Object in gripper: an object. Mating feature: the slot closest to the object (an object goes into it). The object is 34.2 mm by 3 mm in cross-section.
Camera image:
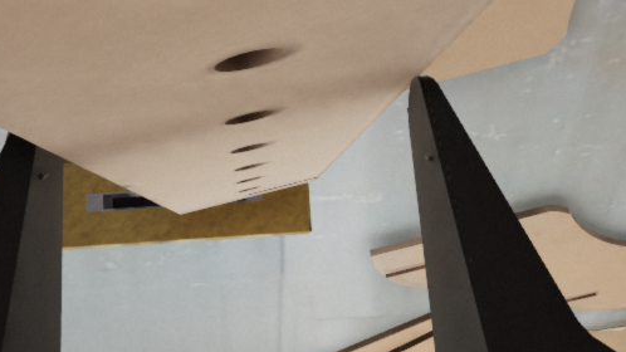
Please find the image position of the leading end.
(247, 191)

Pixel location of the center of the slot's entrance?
(174, 197)

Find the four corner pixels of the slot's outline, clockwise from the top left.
(102, 194), (245, 185), (246, 200), (103, 209)

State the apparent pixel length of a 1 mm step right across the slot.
4.1

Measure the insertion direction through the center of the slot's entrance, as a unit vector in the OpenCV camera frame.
[-0.04, 0.15, 0.99]

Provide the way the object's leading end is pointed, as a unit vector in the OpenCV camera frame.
[-0.07, 0.14, 0.99]

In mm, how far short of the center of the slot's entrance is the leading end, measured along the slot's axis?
Can't tell exactly from nearly end-on: roughly 0 to 7 mm. A side view would help.

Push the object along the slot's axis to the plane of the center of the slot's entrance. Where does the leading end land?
(247, 191)

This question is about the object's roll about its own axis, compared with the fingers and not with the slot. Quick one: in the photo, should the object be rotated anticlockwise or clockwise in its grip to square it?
It should be rotated clockwise in its grip.

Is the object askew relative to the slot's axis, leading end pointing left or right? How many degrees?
left, 1 degree

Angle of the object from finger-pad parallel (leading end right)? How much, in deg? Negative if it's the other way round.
-1

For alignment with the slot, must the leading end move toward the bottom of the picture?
yes

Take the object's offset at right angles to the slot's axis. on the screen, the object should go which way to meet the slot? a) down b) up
a

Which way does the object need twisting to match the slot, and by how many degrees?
Clockwise, 11°

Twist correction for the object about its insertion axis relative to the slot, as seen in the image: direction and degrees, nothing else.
clockwise 11°

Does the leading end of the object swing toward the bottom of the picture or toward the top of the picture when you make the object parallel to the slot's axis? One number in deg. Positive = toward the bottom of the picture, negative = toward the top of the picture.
0
